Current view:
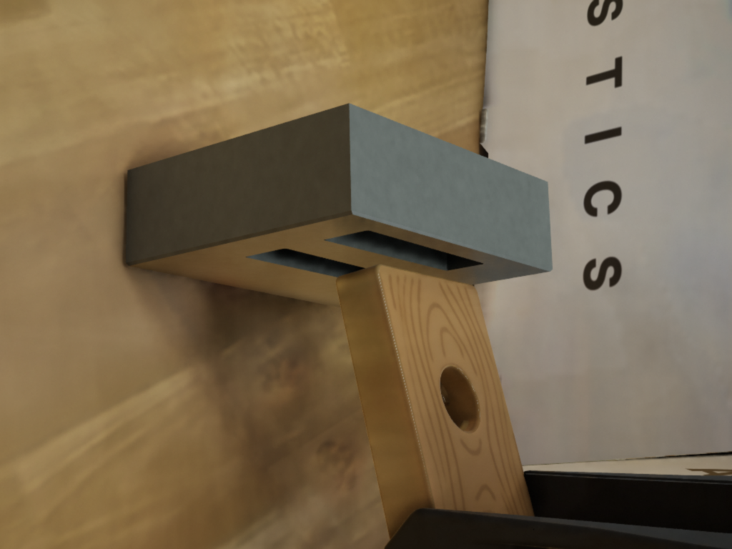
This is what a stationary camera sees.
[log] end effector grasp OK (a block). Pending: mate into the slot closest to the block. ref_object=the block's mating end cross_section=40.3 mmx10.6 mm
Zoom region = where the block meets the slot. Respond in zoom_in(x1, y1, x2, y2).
zoom_in(210, 140, 610, 540)
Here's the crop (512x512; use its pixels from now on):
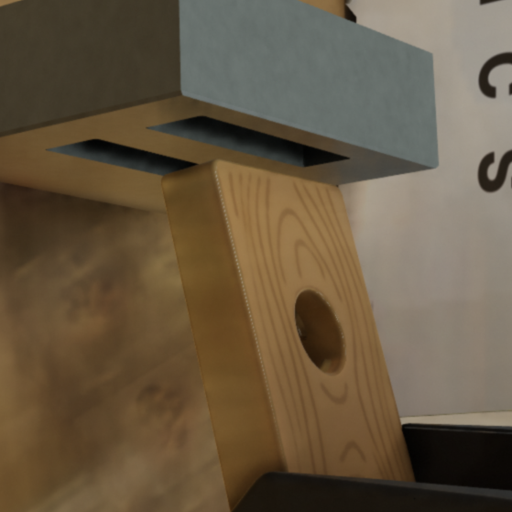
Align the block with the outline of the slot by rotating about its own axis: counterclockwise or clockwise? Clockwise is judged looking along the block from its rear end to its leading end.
Counterclockwise
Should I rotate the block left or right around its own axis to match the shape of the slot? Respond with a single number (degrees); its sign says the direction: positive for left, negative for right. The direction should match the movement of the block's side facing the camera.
+4
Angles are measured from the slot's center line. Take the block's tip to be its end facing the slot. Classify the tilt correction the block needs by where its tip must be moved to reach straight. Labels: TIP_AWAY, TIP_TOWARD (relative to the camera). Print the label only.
TIP_TOWARD
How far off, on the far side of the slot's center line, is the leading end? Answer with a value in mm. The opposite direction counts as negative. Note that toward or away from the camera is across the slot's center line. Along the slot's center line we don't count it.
+5.8
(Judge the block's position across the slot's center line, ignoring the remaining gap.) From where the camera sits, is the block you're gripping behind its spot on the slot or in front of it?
Behind
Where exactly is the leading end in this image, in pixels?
(255, 175)
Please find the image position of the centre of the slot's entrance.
(254, 143)
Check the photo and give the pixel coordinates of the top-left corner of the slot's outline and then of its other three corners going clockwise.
(144, 127), (201, 115), (354, 157), (300, 167)
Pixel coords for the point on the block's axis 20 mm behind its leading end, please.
(282, 293)
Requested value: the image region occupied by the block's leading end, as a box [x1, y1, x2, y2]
[163, 152, 333, 194]
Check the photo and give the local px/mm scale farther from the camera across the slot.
1.4
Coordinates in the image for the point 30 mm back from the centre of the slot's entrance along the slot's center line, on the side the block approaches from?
(260, 330)
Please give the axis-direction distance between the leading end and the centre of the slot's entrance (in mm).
4.0
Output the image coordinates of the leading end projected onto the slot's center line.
(255, 168)
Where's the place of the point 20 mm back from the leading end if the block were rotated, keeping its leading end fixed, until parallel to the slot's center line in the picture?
(259, 297)
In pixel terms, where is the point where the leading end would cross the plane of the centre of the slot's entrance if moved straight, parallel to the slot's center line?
(254, 151)
